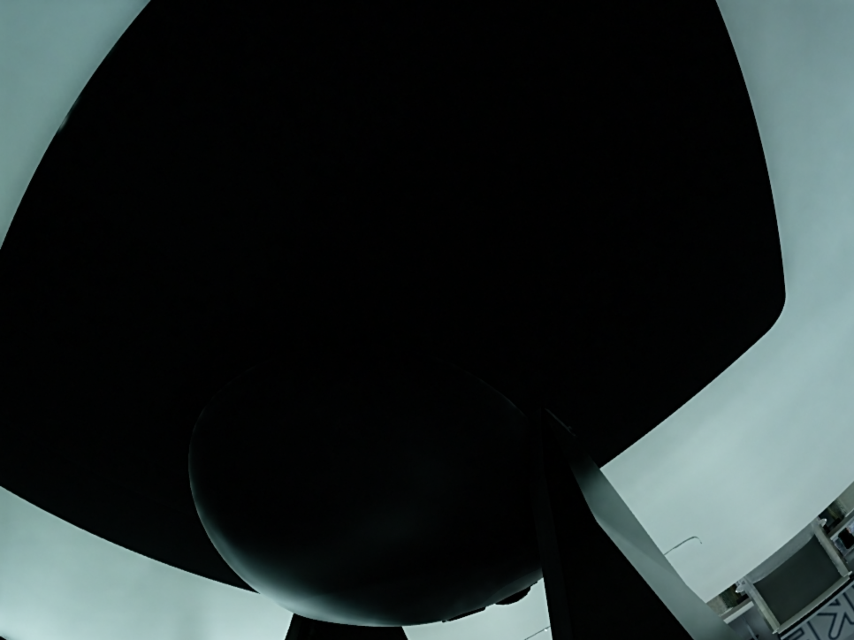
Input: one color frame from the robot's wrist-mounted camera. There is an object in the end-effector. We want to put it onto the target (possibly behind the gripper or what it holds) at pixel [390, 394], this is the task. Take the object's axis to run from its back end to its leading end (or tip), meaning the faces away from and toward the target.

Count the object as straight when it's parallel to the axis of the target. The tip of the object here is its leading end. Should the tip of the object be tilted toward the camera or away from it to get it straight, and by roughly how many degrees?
Away from the camera, 8°

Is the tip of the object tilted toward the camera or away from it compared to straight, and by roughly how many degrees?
Toward the camera, 8°

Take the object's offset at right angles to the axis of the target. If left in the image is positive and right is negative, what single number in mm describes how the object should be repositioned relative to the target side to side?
+1.0 mm

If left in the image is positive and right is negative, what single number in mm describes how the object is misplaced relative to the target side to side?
-1.0 mm

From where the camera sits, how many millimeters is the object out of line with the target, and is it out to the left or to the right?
1.0 mm, to the right

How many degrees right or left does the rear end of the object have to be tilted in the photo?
6° right.

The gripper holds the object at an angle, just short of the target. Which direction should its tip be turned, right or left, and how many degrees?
Left, 6 degrees

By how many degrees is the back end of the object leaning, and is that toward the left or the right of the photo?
6°, toward the left.
